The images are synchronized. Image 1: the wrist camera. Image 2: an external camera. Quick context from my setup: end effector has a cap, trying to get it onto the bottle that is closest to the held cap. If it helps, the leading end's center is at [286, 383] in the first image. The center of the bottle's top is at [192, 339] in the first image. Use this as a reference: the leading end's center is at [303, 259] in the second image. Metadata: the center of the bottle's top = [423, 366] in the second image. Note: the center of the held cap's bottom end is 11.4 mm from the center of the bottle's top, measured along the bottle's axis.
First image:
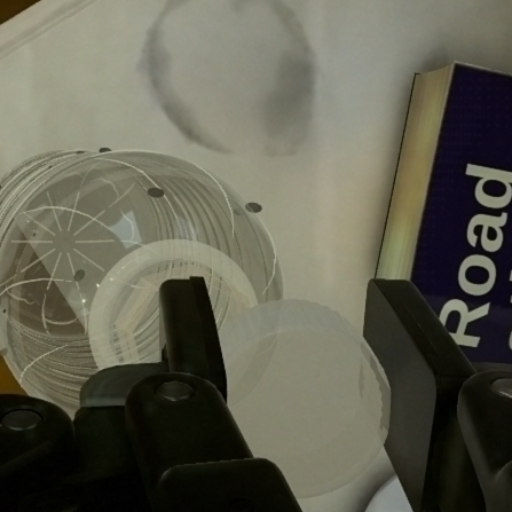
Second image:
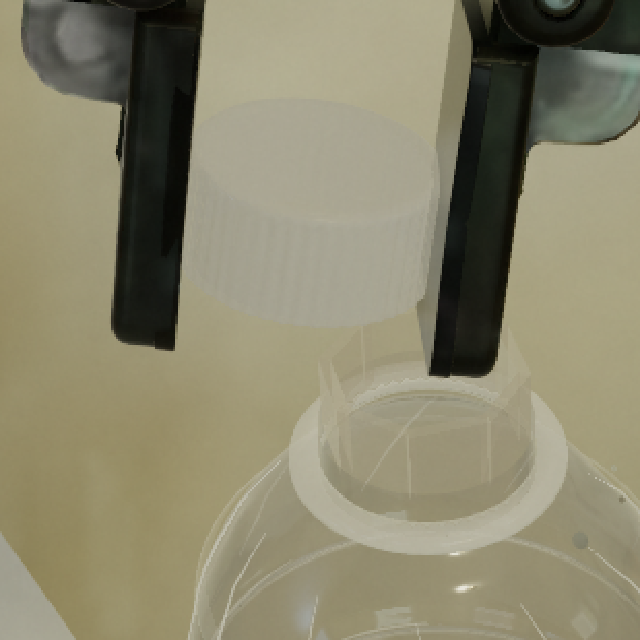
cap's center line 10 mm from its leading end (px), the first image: [295, 406]
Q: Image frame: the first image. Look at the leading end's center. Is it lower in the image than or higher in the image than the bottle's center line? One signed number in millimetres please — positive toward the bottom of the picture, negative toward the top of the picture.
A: 6
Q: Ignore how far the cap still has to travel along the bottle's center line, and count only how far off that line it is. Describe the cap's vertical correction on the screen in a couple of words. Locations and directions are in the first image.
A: Move it up
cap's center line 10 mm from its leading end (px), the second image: [314, 181]
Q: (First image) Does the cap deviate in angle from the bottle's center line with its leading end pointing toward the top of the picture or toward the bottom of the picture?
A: up
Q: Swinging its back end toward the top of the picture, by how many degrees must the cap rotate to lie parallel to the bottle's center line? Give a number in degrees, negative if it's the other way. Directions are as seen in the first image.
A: 7
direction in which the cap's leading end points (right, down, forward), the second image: [-0.09, 0.87, 0.48]
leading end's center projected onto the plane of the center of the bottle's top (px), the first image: [264, 369]
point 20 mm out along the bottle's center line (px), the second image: [418, 223]
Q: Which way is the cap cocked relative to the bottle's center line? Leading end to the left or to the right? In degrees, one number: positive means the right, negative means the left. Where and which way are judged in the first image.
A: 10
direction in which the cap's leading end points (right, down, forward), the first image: [-0.02, -0.26, 0.96]
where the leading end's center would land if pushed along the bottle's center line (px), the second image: [309, 337]
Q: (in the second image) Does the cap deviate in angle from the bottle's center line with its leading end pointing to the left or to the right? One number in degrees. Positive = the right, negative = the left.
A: -10
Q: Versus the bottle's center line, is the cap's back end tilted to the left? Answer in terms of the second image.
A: no
